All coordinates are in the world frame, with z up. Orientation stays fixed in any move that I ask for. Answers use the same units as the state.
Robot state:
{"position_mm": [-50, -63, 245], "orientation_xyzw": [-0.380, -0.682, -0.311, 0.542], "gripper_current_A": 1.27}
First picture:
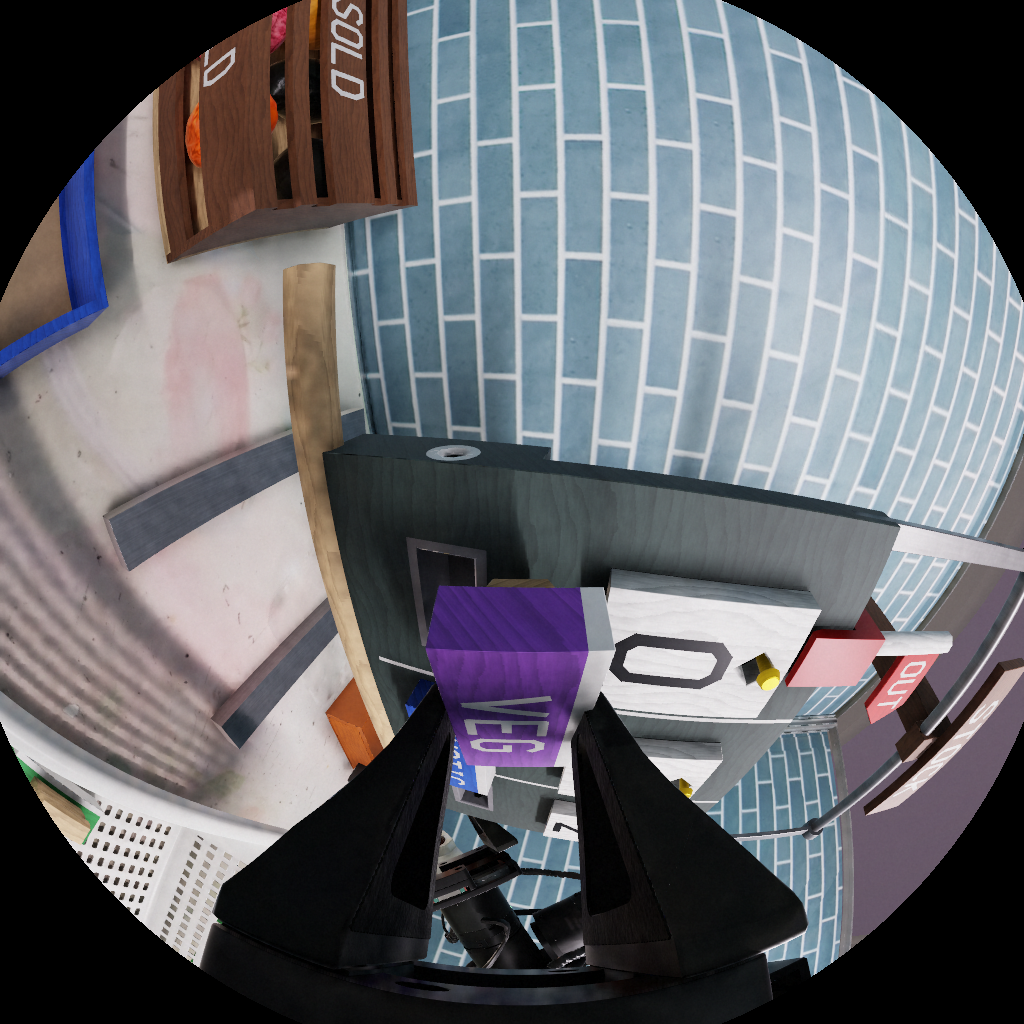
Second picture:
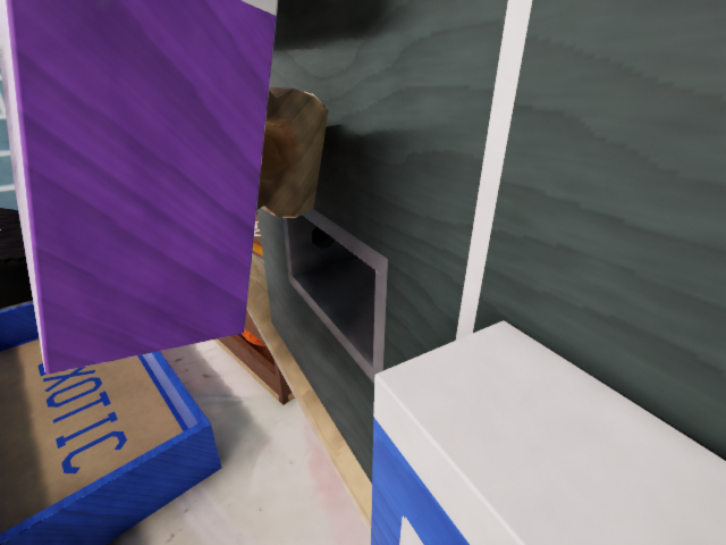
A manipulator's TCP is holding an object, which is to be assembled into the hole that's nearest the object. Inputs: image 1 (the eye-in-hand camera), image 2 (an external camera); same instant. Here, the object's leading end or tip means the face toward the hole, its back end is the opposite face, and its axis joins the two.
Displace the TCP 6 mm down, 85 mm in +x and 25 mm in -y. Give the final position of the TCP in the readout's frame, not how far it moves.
[35, -88, 239]
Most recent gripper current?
1.27 A
